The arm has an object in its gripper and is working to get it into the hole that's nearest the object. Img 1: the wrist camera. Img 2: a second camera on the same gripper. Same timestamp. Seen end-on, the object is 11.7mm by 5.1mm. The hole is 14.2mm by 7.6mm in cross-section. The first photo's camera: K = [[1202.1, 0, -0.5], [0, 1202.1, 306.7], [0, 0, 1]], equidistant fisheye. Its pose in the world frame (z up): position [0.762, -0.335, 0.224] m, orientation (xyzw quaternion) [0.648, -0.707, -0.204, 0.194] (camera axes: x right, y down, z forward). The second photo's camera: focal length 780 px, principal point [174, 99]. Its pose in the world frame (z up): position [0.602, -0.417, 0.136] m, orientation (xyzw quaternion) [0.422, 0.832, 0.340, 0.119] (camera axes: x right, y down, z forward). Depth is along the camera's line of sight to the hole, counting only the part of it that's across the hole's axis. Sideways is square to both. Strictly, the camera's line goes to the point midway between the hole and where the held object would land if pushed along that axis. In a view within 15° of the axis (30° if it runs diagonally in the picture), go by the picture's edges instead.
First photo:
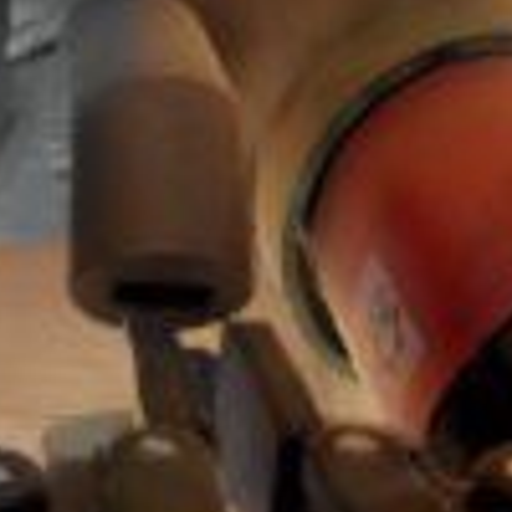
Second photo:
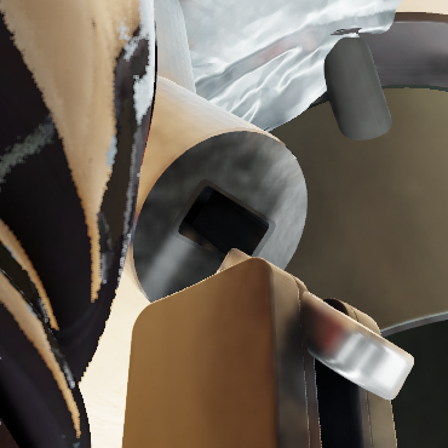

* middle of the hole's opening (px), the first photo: [161, 294]
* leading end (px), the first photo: [184, 350]
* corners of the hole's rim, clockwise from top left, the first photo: [119, 281], [211, 286], [202, 307], [113, 303]
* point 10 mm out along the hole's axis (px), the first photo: [162, 354]
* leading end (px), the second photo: [241, 274]
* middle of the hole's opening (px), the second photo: [225, 227]
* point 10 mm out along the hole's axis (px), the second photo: [265, 259]
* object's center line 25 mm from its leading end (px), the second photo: [384, 369]
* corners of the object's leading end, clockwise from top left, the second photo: [225, 241], [276, 271], [256, 306], [204, 278]
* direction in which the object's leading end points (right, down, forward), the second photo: [-0.50, -0.19, 0.85]
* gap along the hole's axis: 11 mm
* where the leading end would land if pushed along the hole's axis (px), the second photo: [199, 239]
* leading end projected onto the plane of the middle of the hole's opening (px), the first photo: [182, 286]
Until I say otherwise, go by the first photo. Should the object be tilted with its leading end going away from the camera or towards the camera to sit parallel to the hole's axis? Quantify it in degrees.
away, 5 degrees
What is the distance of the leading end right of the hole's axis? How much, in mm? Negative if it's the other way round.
3
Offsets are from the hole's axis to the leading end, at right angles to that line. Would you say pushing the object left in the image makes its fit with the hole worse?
No
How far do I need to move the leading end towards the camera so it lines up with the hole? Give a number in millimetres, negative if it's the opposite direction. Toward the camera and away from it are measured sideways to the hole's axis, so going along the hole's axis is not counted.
-3
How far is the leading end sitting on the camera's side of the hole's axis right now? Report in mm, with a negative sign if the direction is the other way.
3
